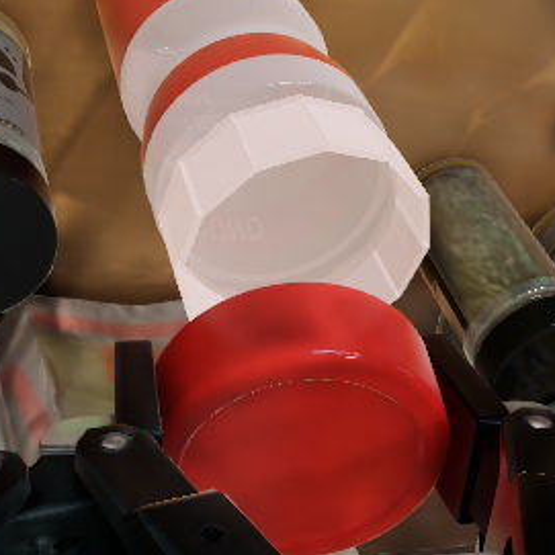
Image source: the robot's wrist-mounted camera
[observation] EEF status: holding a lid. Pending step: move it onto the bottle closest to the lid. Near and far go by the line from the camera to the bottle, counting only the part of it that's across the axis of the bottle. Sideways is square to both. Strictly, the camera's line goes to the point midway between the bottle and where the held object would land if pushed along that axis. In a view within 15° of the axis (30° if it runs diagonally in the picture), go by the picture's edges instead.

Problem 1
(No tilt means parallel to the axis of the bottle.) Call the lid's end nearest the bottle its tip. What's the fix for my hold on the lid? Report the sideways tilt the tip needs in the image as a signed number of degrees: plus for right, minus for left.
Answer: -7°
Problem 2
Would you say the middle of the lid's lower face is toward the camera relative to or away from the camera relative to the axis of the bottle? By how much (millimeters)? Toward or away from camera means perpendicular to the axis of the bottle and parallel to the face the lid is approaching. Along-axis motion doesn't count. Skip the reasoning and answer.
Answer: away, 23 mm
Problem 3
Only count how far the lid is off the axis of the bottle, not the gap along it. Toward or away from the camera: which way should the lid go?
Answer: Toward the camera
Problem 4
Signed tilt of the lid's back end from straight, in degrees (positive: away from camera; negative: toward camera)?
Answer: -11°
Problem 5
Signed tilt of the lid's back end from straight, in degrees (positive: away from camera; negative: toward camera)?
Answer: -11°
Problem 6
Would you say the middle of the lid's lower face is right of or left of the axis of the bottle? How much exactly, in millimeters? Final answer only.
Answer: left, 13 mm
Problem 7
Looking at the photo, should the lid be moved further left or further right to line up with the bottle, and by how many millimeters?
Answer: Further right, 13 mm
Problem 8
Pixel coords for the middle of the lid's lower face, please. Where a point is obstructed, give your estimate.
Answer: x=290, y=397
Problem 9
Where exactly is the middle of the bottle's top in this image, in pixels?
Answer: x=308, y=258
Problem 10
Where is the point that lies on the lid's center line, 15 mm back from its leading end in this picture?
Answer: x=299, y=454
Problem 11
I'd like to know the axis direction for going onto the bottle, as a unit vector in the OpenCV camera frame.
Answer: [-0.13, -0.69, 0.71]
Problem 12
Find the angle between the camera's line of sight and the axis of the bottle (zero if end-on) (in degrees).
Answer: 46°
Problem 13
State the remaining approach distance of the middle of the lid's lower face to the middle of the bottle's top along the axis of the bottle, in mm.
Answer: 10 mm
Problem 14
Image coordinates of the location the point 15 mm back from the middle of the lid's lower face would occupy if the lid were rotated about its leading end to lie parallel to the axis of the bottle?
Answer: x=312, y=460
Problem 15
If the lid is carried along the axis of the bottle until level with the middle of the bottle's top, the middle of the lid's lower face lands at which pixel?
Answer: x=277, y=360
